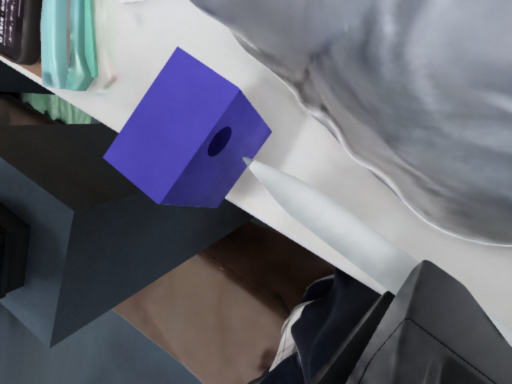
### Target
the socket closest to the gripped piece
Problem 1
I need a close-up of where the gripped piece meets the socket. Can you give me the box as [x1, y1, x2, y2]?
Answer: [90, 40, 340, 290]
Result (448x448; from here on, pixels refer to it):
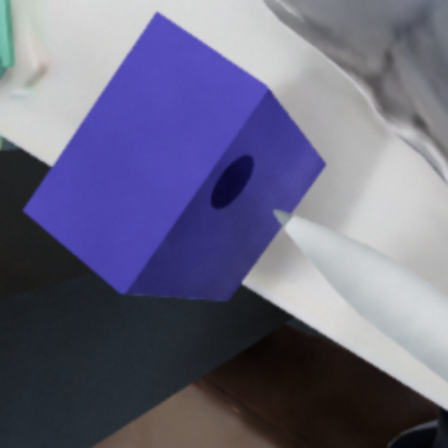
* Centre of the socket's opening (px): (232, 182)
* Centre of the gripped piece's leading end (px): (274, 210)
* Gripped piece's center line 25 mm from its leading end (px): (399, 303)
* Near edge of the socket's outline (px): (221, 174)
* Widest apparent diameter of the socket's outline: 64 px
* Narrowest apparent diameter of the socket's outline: 26 px
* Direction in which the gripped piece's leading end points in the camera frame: [-0.77, -0.59, 0.23]
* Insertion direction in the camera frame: [-0.77, -0.59, 0.23]
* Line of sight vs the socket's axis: 66 deg
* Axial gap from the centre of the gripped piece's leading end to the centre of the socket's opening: 13.9 mm
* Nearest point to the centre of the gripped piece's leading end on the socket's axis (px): (290, 225)

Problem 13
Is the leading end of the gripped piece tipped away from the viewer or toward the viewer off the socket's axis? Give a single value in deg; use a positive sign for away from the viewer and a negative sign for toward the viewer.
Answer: 0

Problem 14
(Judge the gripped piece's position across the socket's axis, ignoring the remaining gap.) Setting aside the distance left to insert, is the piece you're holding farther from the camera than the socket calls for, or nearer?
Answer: Nearer

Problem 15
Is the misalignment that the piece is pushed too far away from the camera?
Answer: No
